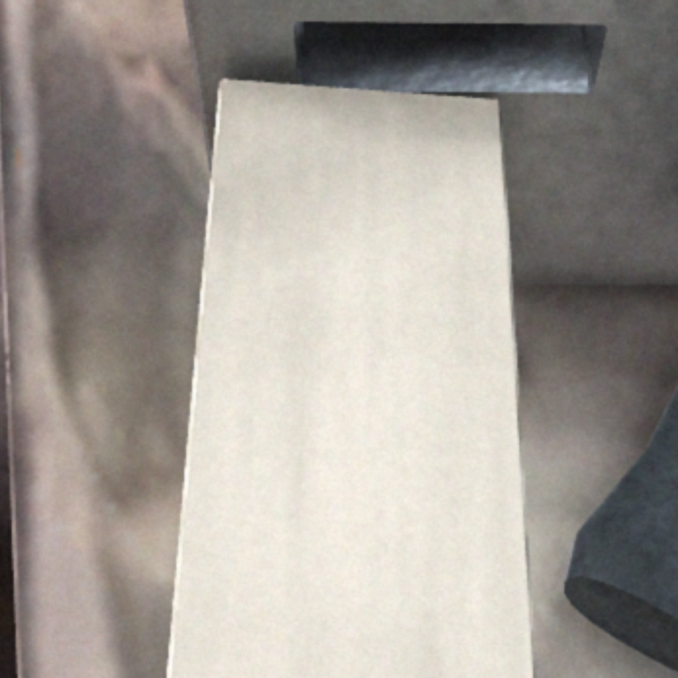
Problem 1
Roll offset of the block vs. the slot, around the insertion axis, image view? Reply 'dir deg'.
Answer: cw 5
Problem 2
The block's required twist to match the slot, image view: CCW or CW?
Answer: CCW
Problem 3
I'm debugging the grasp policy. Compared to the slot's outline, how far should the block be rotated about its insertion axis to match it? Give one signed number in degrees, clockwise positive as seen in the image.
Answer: -5°
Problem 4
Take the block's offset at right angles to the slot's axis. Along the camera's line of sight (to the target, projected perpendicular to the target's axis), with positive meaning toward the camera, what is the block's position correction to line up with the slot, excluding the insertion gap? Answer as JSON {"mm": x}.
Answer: {"mm": 8.9}
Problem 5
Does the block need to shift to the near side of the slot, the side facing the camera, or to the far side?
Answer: near
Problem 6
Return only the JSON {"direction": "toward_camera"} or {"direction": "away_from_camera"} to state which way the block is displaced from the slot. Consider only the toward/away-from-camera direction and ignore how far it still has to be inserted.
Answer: {"direction": "away_from_camera"}
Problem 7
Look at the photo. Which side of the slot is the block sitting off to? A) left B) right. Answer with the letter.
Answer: A
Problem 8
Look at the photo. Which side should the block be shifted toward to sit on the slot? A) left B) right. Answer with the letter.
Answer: B
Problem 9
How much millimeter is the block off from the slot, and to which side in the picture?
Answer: 14.6 mm to the left
